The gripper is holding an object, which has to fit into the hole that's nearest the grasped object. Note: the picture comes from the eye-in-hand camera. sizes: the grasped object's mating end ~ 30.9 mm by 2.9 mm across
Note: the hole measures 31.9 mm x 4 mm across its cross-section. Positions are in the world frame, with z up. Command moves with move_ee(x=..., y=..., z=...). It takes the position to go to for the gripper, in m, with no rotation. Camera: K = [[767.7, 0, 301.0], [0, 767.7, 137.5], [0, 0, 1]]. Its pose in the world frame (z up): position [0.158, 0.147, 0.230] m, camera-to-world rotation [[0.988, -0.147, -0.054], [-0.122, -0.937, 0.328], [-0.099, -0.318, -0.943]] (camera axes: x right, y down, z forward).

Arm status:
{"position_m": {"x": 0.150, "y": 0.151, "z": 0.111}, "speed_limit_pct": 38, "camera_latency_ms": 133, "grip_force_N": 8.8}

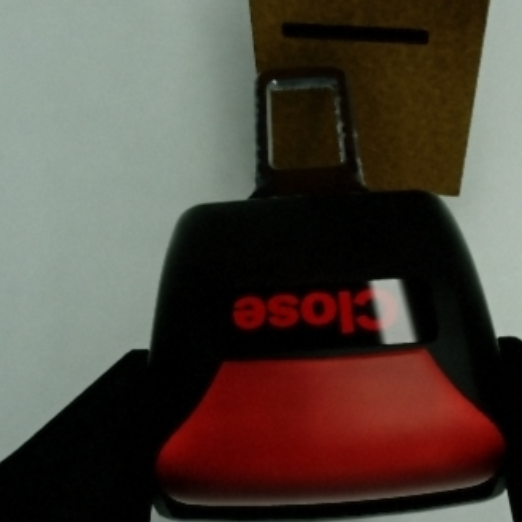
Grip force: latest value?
8.8 N
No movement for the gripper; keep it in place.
move_ee(x=0.150, y=0.151, z=0.111)
